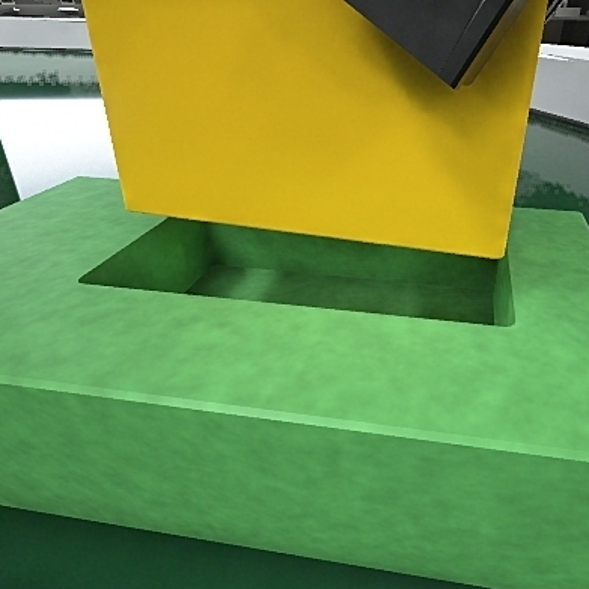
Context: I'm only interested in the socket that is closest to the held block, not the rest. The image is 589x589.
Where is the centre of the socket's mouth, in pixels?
(318, 247)
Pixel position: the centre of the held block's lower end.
(332, 211)
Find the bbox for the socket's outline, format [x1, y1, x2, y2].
[72, 198, 516, 328]
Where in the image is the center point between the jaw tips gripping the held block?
(434, 57)
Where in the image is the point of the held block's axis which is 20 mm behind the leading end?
(332, 93)
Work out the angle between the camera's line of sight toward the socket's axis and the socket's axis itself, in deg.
63
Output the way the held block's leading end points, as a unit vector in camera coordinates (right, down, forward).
[-0.06, 0.90, 0.43]
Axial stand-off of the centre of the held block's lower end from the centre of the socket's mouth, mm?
4.4 mm
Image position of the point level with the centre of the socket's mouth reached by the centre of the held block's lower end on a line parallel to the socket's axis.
(334, 233)
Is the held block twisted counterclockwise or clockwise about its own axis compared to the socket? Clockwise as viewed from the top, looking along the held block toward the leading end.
clockwise
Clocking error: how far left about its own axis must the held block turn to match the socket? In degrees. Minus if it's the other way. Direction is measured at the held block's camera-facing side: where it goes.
-5
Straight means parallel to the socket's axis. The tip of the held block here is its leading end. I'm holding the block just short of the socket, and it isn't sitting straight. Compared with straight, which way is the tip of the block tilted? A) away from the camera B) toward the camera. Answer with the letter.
B
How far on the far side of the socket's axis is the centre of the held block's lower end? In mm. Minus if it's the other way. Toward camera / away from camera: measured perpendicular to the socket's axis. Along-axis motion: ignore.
+5.7
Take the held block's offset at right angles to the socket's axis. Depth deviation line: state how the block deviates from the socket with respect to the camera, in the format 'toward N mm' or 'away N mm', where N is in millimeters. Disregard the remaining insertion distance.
away 5.7 mm
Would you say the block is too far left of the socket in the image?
No
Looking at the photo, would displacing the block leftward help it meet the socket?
Yes
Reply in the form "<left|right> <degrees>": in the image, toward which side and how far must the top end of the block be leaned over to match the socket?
left 4
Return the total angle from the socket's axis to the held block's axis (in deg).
10
